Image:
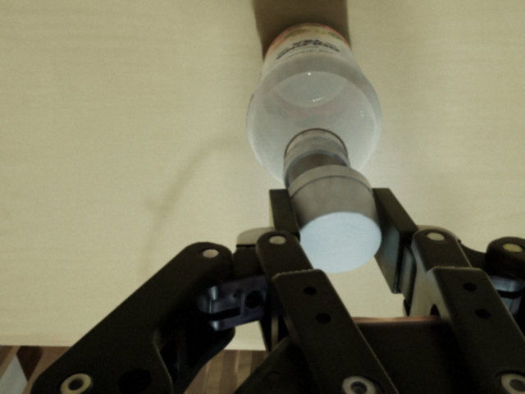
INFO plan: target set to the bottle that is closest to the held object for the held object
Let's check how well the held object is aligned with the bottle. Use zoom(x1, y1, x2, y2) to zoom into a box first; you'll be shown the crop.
zoom(210, 120, 380, 290)
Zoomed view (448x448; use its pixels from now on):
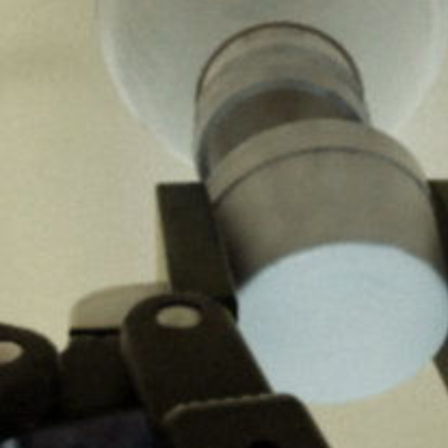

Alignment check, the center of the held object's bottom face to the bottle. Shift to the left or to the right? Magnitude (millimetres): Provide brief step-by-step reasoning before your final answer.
Leading end at [311, 212], bottle at [283, 158]
Gap along the axis ≈ 7.7 mm
Pushed straight on, it lands at [308, 187]
Its miss has a component of 21.7 px to the right
Scale that way ≈ 6.9 px/mm
Offset = 21.7 / 6.9 = 3.1 mm
=> 3.1 mm left

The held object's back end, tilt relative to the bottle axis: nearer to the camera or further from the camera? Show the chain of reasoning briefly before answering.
If it were straight, the held object would be seen about 28° from end-on
It's seen about 41° from end-on
Its back end leans 41 - 28 = 13° further from the camera, so its leading end points nearer to the camera
=> further

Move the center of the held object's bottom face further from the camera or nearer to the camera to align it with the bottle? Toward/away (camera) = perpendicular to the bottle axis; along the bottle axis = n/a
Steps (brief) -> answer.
Leading end at [311, 212], bottle at [283, 158]
Gap along the axis ≈ 7.7 mm
Pushed straight on, it lands at [308, 187]
Its miss has a component of 31.4 px further from the camera
Scale that way ≈ 6.12 px/mm
Offset = 31.4 / 6.12 = 5.1 mm
=> nearer

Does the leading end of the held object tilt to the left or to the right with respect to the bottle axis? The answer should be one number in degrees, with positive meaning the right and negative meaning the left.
-4

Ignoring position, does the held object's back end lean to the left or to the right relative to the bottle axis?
right
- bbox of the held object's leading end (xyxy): [196, 117, 428, 296]
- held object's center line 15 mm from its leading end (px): [327, 285]
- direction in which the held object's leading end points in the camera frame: [-0.03, -0.64, 0.77]
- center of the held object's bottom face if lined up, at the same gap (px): [285, 182]
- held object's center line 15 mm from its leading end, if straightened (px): [317, 266]
